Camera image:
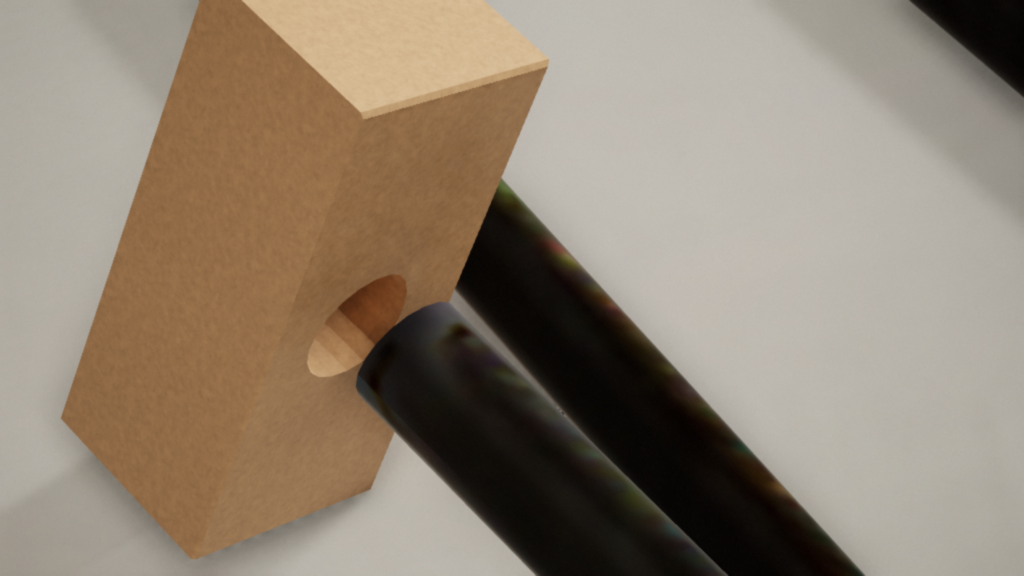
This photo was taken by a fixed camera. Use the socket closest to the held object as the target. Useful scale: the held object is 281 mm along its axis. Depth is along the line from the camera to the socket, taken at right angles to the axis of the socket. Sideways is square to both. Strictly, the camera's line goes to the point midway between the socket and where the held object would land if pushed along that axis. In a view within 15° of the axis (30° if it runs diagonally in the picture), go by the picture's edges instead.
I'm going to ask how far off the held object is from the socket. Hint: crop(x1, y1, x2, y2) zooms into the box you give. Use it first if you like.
crop(190, 26, 740, 576)
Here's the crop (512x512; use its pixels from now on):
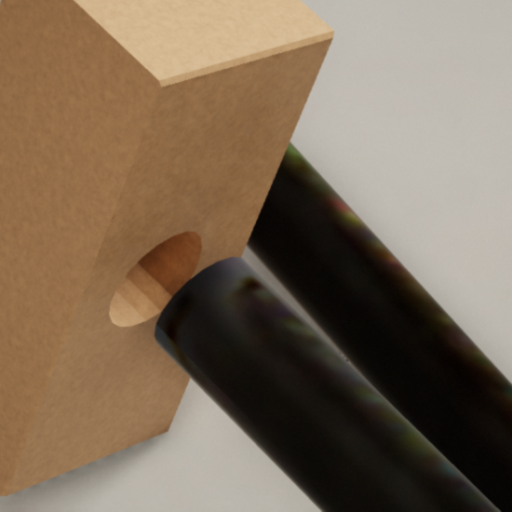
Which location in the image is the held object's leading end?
(201, 301)
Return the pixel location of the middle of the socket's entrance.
(157, 279)
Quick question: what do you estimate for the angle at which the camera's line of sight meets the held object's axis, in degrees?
62
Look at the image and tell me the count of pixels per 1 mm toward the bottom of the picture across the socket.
6.3
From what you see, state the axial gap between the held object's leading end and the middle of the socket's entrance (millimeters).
9.2
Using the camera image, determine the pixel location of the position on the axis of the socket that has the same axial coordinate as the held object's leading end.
(194, 315)
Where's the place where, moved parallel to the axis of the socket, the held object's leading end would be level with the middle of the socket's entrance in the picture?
(163, 265)
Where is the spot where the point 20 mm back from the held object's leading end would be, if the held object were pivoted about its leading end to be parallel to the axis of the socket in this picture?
(284, 384)
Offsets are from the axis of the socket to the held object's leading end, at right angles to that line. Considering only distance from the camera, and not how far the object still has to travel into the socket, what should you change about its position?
Move it farther from the camera
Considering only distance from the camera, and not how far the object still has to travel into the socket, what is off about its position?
It is too close to the camera
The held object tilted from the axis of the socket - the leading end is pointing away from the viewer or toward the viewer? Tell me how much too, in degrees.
1° away
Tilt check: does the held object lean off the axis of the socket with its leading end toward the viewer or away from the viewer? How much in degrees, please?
1° away
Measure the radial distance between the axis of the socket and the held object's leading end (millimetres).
2.9
